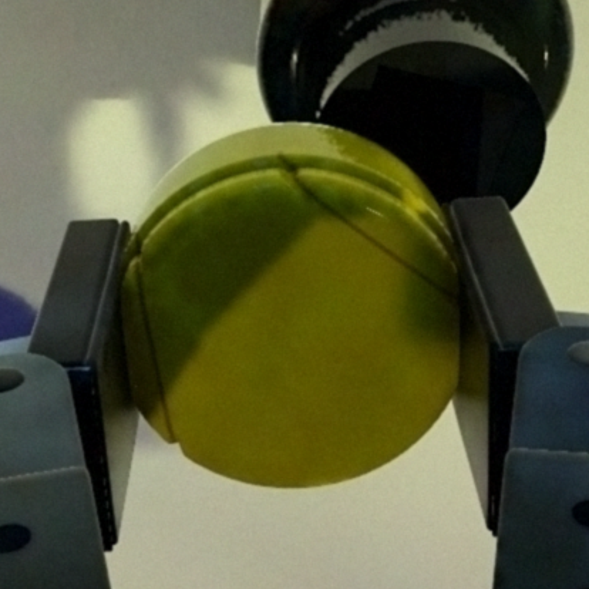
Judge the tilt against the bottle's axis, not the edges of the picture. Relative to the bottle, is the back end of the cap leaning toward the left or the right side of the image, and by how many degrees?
Toward the right side, 2 degrees
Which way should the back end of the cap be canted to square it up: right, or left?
It should be canted left.
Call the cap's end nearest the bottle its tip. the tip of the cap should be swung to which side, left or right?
right
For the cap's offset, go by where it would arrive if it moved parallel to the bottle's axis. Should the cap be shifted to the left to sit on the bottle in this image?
No
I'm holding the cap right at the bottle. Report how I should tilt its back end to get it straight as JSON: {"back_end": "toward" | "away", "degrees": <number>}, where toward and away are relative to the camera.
{"back_end": "away", "degrees": 9}
